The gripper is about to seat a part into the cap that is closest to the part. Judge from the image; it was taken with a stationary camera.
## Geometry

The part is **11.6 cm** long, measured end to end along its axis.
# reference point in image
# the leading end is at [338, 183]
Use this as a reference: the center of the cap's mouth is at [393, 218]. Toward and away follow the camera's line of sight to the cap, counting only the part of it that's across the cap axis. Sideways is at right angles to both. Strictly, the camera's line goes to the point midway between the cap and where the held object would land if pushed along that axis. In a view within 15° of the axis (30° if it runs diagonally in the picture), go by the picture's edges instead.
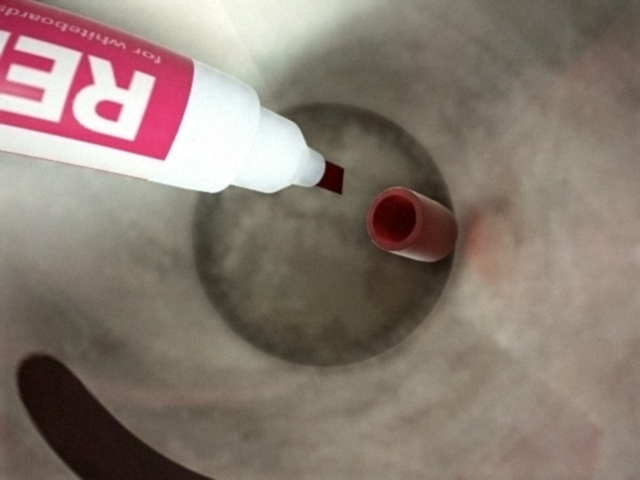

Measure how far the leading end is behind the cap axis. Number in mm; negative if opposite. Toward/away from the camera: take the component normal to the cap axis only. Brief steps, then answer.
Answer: Leading end at [338, 183], cap at [393, 218]
Gap along the axis ≈ 25.5 mm
Pushed straight in, it lands at [400, 209]
Its miss has a component of 3.0 px toward the viewer
Scale that way ≈ 3.5 px/mm
Offset = 3.0 / 3.5 = 0.9 mm
Answer: -0.9

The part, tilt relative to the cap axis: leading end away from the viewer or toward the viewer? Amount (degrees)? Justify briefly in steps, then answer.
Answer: If it were straight, the part would be seen about 41° from end-on
It's seen about 43° from end-on
Its tail end leans 43 - 41 = 2° away from the viewer, so its leading end points toward the viewer
Answer: Toward, 2 degrees
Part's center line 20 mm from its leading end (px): [250, 151]
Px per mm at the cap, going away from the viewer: 3.5
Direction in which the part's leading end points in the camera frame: [0.67, 0.12, 0.73]
